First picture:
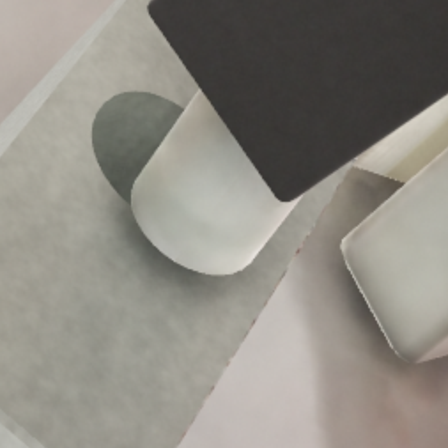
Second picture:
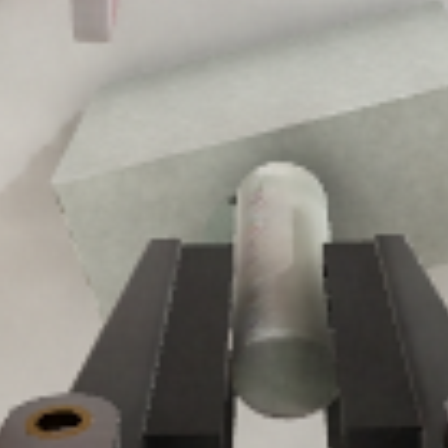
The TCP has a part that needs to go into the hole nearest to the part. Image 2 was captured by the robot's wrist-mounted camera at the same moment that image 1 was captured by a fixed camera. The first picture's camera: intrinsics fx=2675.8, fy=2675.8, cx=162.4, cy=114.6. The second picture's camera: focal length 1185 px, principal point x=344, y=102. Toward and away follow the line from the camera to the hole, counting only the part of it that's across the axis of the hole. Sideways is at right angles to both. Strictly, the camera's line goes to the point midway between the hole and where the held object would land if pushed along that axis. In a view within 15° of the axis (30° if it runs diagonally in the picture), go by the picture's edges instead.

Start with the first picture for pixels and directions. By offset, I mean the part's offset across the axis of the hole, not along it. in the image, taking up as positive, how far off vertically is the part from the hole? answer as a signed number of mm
-7.4 mm
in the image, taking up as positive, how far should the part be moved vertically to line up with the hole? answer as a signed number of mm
+7.4 mm
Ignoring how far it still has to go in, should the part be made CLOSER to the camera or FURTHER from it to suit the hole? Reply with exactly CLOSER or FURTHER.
FURTHER
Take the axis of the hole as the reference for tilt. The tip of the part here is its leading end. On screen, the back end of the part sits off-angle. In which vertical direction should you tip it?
Down
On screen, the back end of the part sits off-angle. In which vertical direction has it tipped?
Up
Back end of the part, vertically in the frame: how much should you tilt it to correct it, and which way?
8°, down
